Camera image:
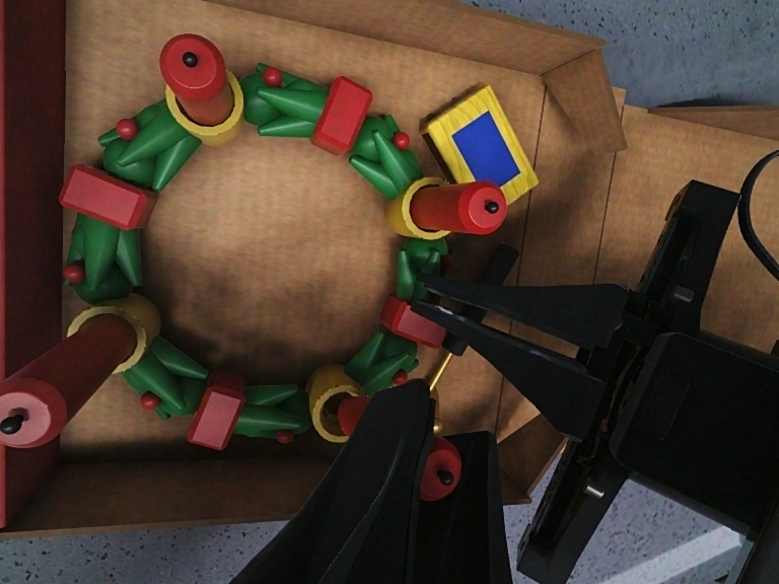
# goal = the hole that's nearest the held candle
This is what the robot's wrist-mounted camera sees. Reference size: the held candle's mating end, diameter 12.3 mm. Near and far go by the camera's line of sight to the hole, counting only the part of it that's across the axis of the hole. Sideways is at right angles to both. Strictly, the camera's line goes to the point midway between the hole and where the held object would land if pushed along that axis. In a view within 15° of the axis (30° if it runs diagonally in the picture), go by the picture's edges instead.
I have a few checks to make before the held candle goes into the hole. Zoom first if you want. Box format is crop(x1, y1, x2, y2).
crop(310, 340, 420, 450)
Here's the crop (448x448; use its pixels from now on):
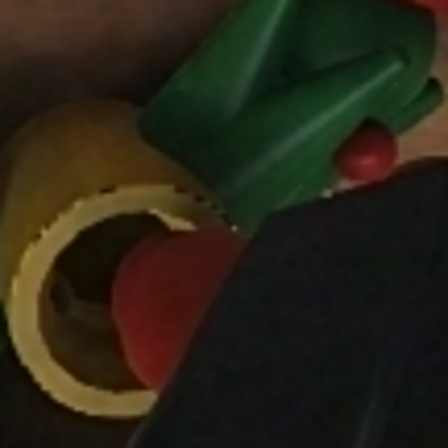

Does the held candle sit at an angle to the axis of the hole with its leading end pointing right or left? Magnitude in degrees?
left, 11°

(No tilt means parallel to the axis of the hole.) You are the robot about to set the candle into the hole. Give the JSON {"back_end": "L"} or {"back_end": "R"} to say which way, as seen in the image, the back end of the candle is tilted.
{"back_end": "R"}

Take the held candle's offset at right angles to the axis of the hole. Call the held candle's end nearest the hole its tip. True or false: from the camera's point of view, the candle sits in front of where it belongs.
True

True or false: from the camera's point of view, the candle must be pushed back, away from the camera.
True

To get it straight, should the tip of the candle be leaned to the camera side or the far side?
Lean it 6° to the camera side.
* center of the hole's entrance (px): (134, 302)
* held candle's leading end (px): (168, 289)
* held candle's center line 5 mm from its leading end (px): (185, 301)
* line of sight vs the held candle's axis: 23°
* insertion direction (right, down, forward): [-0.27, -0.16, 0.95]
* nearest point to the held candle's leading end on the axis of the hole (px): (141, 318)
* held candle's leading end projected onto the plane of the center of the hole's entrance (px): (161, 274)
